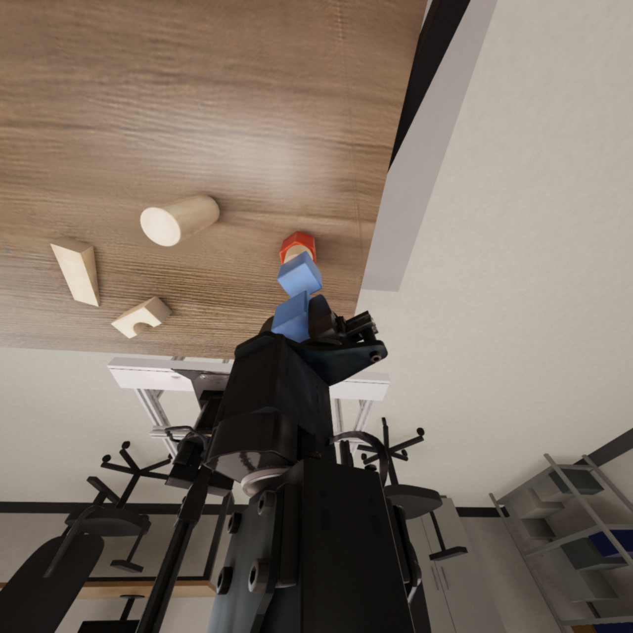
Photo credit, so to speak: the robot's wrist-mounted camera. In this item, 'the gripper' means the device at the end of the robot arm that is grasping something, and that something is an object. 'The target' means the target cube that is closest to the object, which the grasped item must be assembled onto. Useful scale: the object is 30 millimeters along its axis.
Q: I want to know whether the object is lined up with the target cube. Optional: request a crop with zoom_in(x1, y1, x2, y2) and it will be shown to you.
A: zoom_in(240, 220, 360, 340)
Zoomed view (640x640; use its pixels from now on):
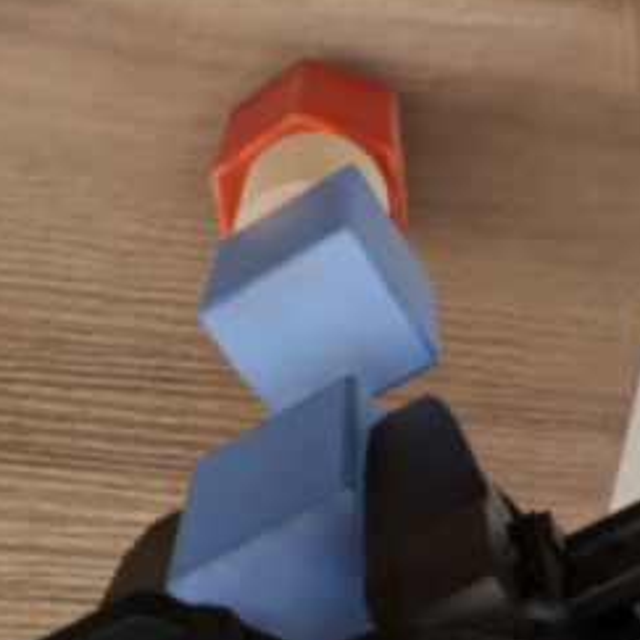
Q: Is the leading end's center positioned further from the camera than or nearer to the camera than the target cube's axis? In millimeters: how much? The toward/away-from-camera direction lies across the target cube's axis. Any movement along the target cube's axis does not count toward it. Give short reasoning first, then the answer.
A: Leading end at (326, 484), target cube at (319, 339)
Gap along the axis ≈ 22.8 mm
Pushed straight on, it lands at (331, 408)
Its miss has a component of 67.3 px further from the camera
Scale that way ≈ 5.42 px/mm
Offset = 67.3 / 5.42 = 12.4 mm
Answer: Further, 12.4 mm
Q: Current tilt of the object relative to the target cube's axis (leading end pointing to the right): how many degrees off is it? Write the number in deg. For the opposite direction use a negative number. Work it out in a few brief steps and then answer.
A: Leading end at (326, 484)
30 mm back along its center line: (318, 615)
If it were straight, that would be at (317, 611)
The difference has a component of 1.9 px to the right
At about 7.68 px/mm, that's 1.9 / 7.68 = 0.2 mm
Its tail end leans asin(0.2 / 30) = 0° that way
Answer: 0
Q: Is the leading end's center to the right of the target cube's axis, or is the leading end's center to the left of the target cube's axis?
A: Right
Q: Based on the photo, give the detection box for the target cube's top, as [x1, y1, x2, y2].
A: [191, 221, 443, 445]
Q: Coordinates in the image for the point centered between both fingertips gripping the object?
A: (322, 508)
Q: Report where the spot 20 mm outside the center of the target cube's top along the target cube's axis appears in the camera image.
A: (313, 401)
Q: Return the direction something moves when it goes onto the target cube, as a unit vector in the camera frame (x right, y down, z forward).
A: [-0.02, -0.57, 0.82]
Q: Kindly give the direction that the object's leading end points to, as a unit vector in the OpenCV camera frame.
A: [-0.02, -0.59, 0.81]
